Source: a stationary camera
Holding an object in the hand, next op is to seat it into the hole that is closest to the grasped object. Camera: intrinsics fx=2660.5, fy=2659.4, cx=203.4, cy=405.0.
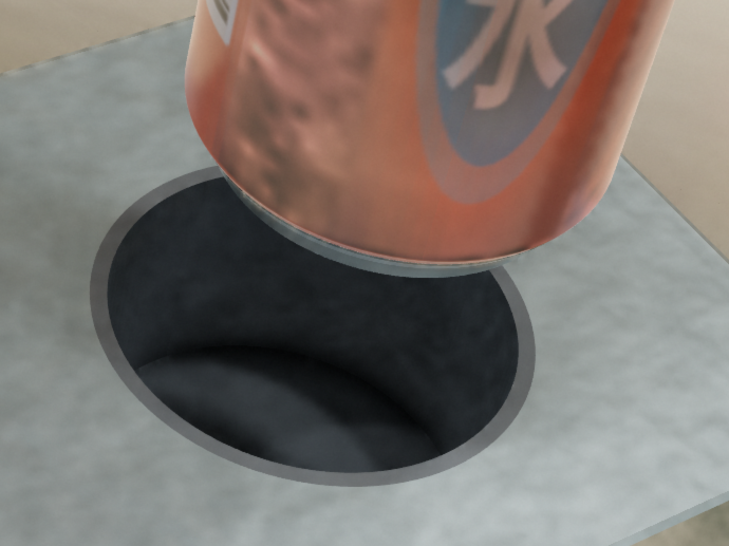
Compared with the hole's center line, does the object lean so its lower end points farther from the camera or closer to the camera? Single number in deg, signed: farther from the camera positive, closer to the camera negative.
0
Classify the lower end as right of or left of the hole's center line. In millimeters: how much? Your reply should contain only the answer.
4 mm right
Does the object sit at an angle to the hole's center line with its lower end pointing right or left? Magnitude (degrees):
1° right
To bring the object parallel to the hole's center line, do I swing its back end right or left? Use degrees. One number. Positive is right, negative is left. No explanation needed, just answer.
+1
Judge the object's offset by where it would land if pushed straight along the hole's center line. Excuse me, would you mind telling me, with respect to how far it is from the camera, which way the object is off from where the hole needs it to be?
Too near the camera
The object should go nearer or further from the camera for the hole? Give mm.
Further, 1 mm.
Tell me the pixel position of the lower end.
(390,150)
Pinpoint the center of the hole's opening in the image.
(314,314)
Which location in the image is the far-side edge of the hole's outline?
(352,182)
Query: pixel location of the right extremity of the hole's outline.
(516,371)
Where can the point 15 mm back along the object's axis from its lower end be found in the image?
(414,62)
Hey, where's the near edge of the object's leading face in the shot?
(356,273)
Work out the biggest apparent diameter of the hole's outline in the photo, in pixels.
418
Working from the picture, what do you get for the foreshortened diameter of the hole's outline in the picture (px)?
289
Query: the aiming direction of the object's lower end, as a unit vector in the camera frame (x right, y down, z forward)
[-0.15, 0.67, 0.72]
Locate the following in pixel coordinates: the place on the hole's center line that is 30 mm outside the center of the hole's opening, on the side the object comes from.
(358,155)
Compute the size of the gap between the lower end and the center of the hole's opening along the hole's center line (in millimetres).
33
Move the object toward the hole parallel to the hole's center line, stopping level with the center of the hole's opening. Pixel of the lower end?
(339,326)
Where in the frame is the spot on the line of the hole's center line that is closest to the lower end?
(363,138)
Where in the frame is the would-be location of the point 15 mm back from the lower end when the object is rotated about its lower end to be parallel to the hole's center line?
(415,62)
